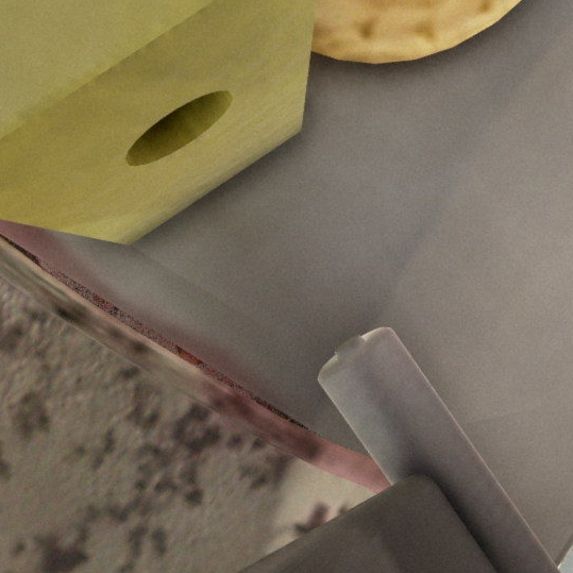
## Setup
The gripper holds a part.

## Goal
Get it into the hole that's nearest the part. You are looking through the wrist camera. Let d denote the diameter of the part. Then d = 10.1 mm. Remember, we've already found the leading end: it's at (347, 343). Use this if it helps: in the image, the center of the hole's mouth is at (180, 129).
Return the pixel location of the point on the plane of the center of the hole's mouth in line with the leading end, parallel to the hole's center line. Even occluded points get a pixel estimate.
(184, 105)
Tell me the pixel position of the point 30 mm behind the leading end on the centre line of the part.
(494, 554)
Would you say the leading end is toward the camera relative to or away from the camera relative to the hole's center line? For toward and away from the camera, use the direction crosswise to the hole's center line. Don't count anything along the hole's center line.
Toward
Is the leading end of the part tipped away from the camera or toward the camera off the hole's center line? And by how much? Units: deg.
Toward, 1°
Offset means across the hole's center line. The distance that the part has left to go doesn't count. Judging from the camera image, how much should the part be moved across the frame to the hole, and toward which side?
2 mm toward the left
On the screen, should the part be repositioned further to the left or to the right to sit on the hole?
It should be repositioned further to the left.
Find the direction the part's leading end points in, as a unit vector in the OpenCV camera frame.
[-0.57, -0.82, -0.07]
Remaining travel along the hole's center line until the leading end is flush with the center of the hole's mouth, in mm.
32 mm
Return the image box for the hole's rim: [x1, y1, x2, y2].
[125, 90, 232, 166]
